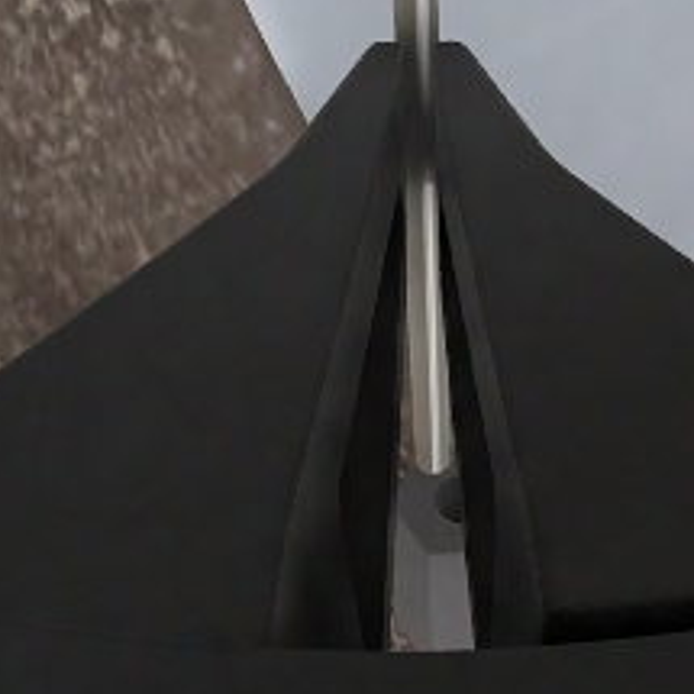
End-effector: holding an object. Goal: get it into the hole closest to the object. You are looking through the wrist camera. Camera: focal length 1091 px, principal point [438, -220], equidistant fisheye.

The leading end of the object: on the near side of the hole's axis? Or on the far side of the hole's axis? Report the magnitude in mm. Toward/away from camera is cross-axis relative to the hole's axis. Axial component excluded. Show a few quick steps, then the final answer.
Leading end at [433, 464], hole at [469, 498]
Gap along the axis ≈ 12.1 mm
Pushed straight in, it lands at [434, 514]
Its miss has a component of 15.8 px to the near side
Scale that way ≈ 5.27 px/mm
Offset = 15.8 / 5.27 = 3.0 mm
Final answer: near side, 3.0 mm
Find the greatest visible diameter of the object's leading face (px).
34 px
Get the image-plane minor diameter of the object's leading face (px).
24 px
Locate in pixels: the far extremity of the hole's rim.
[468, 473]
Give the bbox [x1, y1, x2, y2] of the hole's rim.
[434, 473, 503, 525]
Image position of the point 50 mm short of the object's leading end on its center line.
[421, 177]
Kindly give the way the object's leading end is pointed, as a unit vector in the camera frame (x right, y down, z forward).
[0.02, 0.97, 0.26]
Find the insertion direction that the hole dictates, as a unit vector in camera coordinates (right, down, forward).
[0.01, 0.97, 0.26]
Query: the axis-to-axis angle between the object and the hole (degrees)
1 deg
